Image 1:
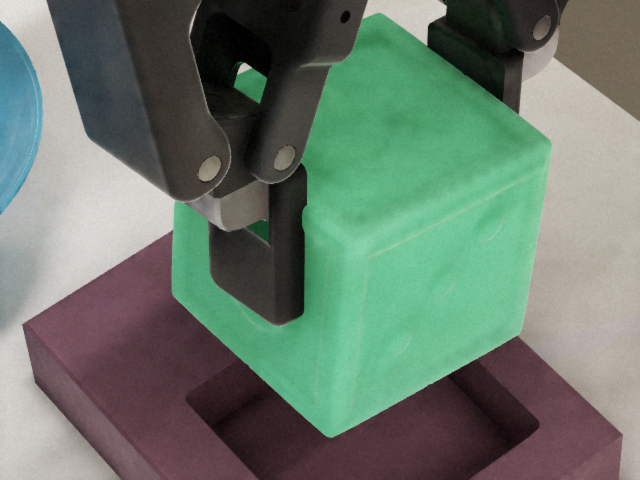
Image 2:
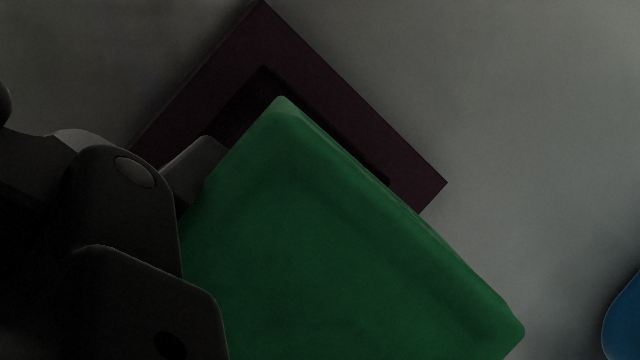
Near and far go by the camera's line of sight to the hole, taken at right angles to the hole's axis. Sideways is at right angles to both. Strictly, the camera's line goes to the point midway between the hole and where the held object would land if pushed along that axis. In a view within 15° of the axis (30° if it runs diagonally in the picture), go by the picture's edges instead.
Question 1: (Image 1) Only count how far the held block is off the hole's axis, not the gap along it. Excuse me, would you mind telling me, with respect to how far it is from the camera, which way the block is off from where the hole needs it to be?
Too far from the camera
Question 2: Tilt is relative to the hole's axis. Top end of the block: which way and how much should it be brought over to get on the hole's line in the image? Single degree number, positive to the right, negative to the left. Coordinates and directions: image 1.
-6°
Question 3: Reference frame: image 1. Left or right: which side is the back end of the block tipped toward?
Right
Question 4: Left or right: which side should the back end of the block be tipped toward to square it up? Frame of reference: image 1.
Left
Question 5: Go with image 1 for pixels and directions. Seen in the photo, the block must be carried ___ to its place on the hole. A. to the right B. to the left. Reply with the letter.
A
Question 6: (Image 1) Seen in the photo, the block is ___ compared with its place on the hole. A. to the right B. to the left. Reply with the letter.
B
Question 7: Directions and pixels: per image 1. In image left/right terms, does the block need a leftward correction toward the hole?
No
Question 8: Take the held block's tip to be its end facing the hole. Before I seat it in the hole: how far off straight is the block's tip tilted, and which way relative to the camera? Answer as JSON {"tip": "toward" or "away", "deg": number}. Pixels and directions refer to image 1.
{"tip": "toward", "deg": 10}
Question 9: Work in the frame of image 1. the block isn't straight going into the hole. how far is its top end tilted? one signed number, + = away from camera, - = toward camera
+10°
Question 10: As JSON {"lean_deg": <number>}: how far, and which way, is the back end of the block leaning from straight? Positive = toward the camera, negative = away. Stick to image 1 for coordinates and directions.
{"lean_deg": -10}
